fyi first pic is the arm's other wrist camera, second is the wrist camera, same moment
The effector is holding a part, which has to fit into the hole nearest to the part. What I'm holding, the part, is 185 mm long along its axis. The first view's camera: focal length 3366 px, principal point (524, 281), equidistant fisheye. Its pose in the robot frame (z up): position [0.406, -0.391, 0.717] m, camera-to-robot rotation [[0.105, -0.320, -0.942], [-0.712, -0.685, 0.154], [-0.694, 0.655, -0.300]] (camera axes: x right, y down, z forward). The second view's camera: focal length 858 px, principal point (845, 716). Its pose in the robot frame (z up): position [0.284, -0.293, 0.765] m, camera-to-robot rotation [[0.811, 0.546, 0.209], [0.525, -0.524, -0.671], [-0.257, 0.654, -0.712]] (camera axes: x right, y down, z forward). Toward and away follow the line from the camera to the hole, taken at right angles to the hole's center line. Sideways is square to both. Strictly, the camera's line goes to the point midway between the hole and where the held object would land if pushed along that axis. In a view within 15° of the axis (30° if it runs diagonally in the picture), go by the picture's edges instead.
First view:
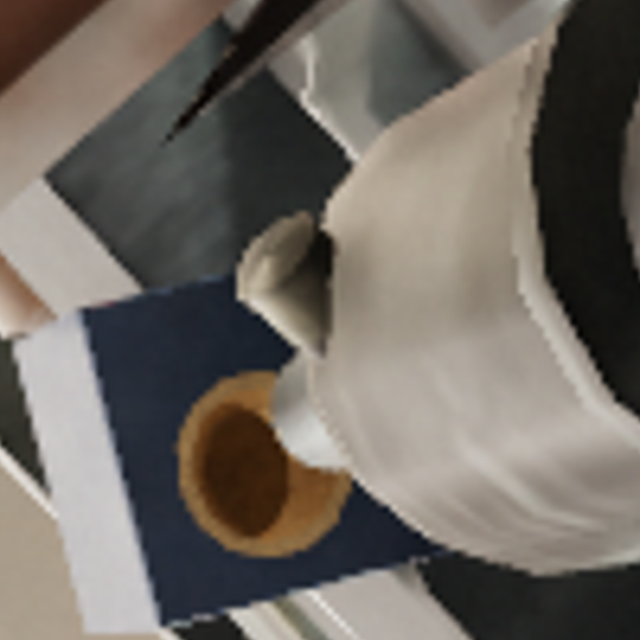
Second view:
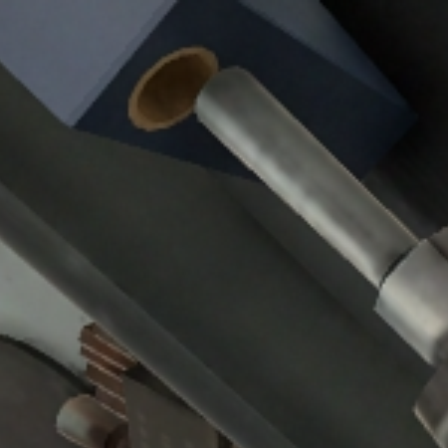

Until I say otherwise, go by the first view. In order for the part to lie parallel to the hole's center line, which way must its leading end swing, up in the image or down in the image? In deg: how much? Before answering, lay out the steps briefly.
Leading end at (328, 409)
50 mm back along its center line: (598, 308)
If it were straight, that would be at (595, 330)
The difference has a component of 22.4 px up in the image
At about 21.23 px/mm, that's 22.4 / 21.23 = 1.1 mm
Its back end leans asin(1.1 / 50) = 1° that way, so its leading end points down in the image
Final answer: up, 1°

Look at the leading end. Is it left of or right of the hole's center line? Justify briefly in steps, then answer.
Leading end at (328, 409), hole at (265, 464)
Gap along the axis ≈ 0.7 mm
Pushed straight in, it lands at (325, 409)
Its miss has a component of 60.5 px right
Scale that way ≈ 15.91 px/mm
Offset = 60.5 / 15.91 = 3.8 mm
Final answer: right

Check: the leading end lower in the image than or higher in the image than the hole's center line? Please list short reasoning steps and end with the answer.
Leading end at (328, 409), hole at (265, 464)
Gap along the axis ≈ 0.7 mm
Pushed straight in, it lands at (325, 409)
Its miss has a component of 55.8 px up in the image
Scale that way ≈ 16.35 px/mm
Offset = 55.8 / 16.35 = 3.4 mm
Final answer: higher
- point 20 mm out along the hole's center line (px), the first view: (348, 443)
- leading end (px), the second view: (218, 90)
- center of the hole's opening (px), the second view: (174, 89)
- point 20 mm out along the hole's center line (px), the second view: (336, 255)
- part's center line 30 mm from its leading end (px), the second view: (441, 318)
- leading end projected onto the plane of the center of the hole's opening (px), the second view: (211, 84)
